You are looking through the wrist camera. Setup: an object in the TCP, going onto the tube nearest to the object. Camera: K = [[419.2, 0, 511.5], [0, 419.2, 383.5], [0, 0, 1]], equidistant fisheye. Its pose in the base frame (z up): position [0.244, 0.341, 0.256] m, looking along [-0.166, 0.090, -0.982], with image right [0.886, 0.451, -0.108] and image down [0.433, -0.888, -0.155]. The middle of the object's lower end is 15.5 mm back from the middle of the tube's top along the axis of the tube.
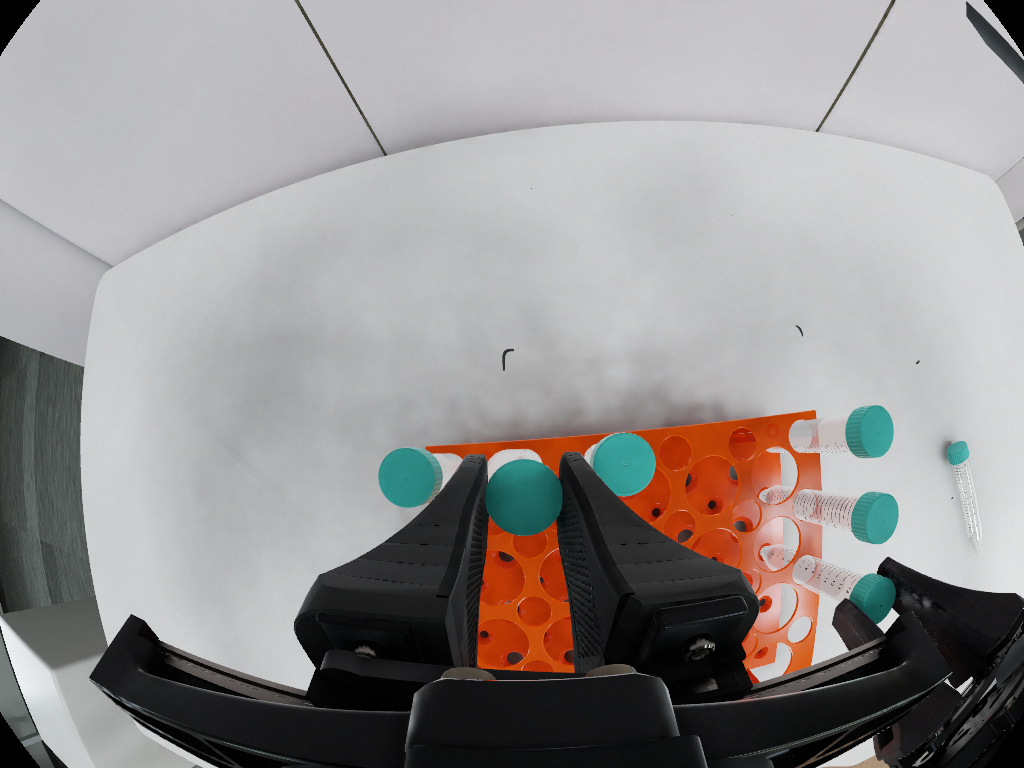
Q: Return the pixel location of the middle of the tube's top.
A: [509, 474]
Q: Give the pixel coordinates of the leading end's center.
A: [523, 495]
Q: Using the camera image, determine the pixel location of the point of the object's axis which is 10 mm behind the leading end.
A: [524, 497]
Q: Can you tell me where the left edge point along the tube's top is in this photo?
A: [484, 474]
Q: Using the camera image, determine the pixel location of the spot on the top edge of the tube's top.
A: [509, 449]
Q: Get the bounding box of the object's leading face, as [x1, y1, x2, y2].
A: [486, 458, 560, 531]
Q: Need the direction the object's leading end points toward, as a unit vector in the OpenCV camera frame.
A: [0.00, 0.20, 0.98]
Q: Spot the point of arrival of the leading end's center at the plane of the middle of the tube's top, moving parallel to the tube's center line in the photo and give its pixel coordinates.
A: [527, 490]
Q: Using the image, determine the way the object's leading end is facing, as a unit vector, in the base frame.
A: [-0.07, -0.09, -0.99]
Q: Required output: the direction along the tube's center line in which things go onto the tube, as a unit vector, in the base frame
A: [0.00, 0.00, -1.00]
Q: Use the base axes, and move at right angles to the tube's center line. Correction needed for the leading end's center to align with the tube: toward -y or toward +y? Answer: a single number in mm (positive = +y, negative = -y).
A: +2.0
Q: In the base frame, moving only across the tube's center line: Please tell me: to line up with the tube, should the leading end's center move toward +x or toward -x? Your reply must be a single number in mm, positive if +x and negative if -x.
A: -7.5
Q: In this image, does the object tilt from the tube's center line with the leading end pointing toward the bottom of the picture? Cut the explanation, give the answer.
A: Yes
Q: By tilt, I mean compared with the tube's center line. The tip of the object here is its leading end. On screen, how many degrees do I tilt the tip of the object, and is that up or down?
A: 2.8°, up
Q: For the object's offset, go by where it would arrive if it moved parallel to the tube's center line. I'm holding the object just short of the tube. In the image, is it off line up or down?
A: down
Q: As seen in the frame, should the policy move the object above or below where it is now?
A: Above
